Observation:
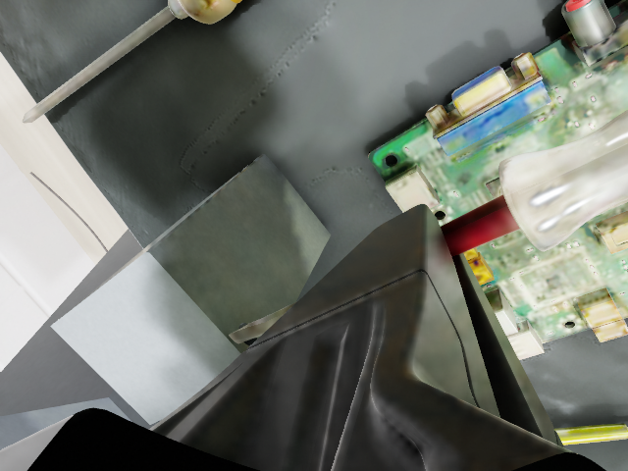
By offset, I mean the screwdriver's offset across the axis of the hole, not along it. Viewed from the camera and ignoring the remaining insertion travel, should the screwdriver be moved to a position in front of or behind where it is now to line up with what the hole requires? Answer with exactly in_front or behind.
behind
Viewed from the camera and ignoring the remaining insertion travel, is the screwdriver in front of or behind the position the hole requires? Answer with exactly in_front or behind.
in_front
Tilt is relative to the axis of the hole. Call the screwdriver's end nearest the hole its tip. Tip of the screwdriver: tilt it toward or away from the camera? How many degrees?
Toward, 2°
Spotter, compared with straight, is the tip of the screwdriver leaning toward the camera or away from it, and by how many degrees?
Away from the camera, 2°
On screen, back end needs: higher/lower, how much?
Higher, 3°
